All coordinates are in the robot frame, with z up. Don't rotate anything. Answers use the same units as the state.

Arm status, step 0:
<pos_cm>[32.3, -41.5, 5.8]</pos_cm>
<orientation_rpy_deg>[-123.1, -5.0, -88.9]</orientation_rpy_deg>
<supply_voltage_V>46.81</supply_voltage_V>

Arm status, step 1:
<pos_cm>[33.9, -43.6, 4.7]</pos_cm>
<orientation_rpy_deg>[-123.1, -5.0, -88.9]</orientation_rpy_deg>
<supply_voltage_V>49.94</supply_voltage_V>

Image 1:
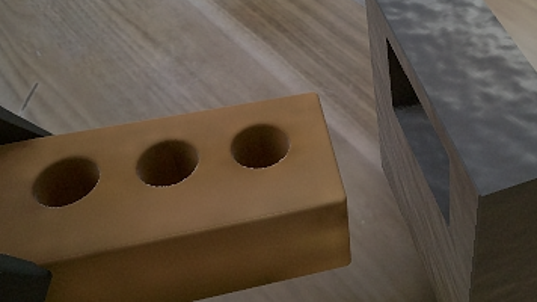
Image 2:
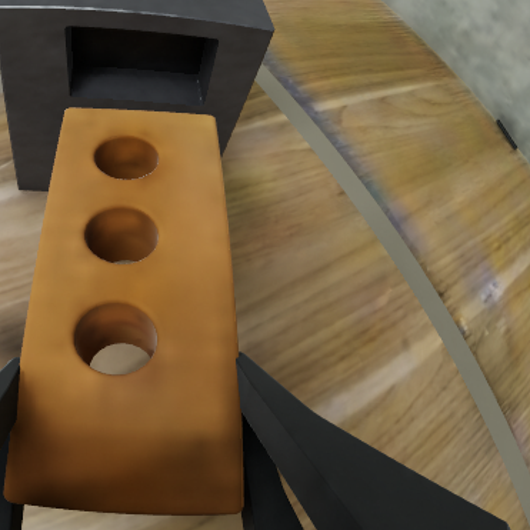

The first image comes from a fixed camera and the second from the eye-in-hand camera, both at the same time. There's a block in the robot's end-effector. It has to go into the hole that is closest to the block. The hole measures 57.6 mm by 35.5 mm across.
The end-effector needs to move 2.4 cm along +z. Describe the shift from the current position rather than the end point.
[0.0, 0.0, 2.4]

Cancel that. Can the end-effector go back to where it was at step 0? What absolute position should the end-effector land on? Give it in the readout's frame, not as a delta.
[32.3, -41.5, 5.8]

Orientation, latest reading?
[-123.1, -5.0, -88.9]
